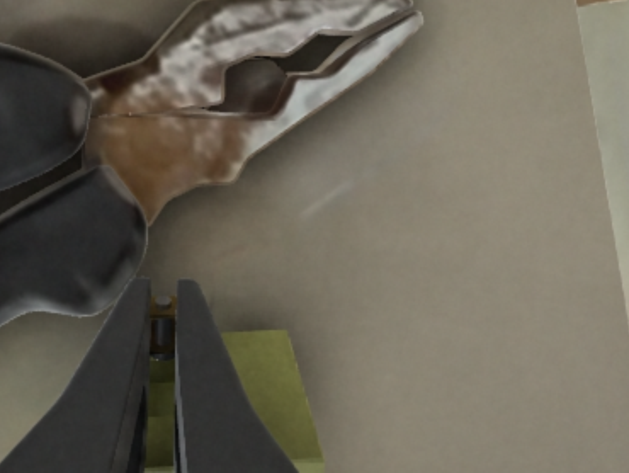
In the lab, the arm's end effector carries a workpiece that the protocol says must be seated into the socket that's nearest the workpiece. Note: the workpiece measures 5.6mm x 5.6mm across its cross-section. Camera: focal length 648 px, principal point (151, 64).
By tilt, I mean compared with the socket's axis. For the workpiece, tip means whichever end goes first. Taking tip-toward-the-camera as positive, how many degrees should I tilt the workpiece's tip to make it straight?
-13 degrees
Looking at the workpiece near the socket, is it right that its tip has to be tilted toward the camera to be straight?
No
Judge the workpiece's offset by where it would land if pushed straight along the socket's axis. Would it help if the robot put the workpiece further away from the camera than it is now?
Yes
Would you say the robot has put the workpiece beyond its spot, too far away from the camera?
No
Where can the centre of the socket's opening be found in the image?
(164, 386)
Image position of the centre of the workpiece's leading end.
(163, 356)
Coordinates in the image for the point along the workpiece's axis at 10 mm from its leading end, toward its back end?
(163, 301)
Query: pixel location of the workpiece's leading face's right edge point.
(178, 356)
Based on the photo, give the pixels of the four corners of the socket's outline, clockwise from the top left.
(132, 361), (193, 358), (199, 414), (133, 417)
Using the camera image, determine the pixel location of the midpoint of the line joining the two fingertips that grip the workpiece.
(163, 306)
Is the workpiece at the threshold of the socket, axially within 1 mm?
No
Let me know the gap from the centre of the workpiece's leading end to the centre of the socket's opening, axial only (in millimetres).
11 mm
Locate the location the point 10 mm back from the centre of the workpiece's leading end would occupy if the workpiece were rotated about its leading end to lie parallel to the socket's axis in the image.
(162, 311)
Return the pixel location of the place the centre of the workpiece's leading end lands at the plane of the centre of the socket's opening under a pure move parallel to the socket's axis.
(164, 403)
